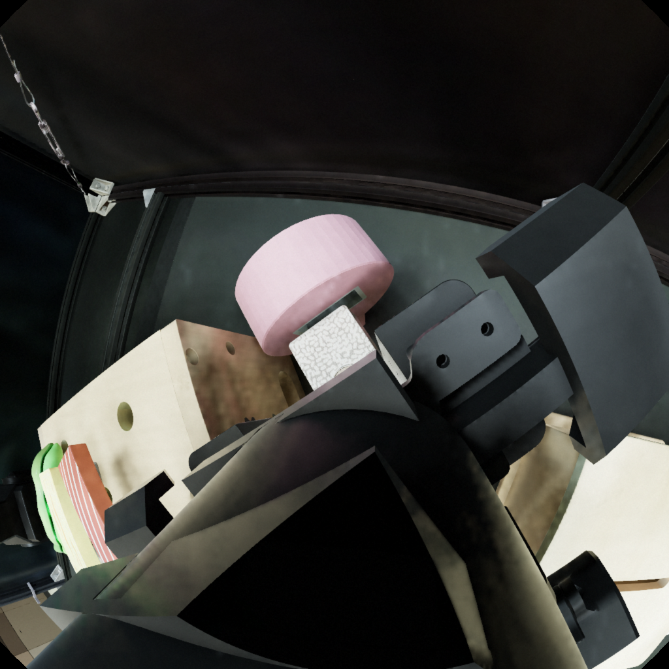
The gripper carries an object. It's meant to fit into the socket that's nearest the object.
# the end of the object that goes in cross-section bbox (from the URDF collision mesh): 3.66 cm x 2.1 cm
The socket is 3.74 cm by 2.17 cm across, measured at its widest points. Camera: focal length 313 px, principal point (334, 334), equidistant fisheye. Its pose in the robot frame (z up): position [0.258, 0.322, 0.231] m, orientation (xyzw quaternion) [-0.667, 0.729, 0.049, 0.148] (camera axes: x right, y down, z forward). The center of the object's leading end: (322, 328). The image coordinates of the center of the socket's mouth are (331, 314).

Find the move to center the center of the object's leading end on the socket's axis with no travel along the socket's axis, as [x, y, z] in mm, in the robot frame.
[3.7, -6.7, -5.5]

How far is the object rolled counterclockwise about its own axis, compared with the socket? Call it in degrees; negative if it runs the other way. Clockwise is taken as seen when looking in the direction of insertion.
-1

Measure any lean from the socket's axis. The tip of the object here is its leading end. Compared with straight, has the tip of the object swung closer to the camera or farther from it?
farther

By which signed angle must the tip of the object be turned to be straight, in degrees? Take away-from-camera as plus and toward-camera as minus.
-5°

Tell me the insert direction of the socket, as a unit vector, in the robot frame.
[0.87, 0.49, 0.00]

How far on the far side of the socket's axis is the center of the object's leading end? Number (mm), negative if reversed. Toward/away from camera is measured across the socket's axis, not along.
-4.1

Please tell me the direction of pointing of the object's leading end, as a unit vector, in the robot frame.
[0.87, 0.49, -0.10]

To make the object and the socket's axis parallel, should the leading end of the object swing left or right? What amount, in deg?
Left, 1°

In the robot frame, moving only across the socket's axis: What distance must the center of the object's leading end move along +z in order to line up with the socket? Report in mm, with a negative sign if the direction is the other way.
-5.5
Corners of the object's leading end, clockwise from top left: (287, 343), (344, 302), (354, 314), (303, 350)
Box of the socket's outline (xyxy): [297, 289, 362, 335]
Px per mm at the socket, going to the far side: 0.6
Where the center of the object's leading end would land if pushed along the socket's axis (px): (317, 320)
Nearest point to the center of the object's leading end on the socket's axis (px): (336, 322)
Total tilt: 6°
